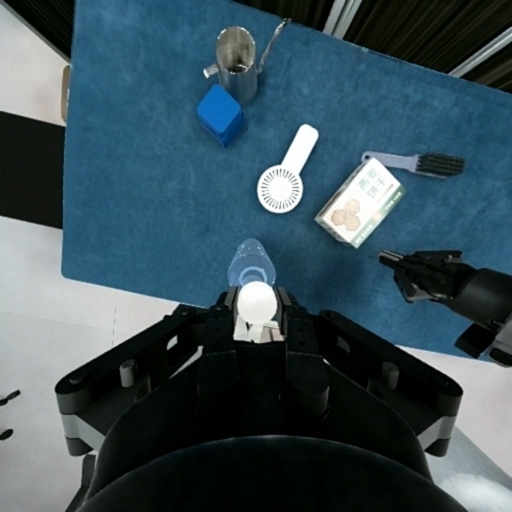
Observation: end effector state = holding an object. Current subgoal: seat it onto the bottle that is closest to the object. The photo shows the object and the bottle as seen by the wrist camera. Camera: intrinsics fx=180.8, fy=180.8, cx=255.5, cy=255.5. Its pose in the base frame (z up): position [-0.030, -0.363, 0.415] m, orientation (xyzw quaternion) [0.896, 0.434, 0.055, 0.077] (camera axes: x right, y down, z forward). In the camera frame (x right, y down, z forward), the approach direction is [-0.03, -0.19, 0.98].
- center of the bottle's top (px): (253,280)
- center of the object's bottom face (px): (256,299)
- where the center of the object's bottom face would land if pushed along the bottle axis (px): (255,280)
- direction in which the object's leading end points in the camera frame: [-0.02, -0.09, 1.00]
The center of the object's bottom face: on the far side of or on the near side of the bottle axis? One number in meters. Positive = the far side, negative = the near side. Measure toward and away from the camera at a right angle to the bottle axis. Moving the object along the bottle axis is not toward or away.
+0.0002
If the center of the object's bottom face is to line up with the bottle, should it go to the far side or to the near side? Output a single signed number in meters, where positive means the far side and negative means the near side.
-0.0002
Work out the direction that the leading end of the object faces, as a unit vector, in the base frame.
[0.08, -0.06, -0.99]
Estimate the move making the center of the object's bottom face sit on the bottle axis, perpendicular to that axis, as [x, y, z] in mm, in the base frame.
[-1.4, -1.7, 0.0]
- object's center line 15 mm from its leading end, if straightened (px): (257,308)
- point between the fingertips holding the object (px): (256,300)
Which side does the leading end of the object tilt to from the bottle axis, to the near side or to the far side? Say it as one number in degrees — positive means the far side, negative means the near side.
+6
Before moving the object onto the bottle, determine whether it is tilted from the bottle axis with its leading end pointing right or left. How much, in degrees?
0°
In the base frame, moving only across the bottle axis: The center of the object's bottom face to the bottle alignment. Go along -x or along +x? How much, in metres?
-x, 0.0014 m
